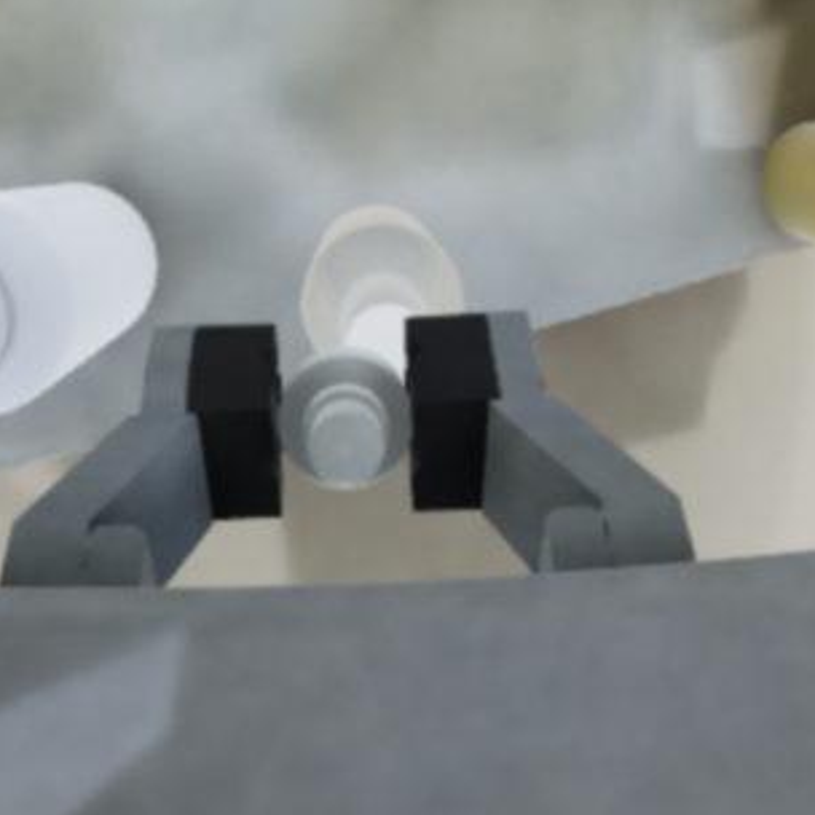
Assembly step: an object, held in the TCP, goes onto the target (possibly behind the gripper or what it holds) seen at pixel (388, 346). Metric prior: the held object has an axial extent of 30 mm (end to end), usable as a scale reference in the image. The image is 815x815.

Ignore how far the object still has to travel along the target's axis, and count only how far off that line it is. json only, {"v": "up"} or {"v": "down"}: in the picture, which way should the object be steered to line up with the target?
{"v": "up"}
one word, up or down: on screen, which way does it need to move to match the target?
up
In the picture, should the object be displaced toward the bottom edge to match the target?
No
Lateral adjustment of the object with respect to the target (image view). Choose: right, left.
Right
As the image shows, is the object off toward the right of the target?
No
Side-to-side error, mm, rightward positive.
-5.3 mm
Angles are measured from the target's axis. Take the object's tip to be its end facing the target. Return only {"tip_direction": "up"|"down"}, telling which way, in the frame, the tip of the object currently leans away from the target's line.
{"tip_direction": "down"}
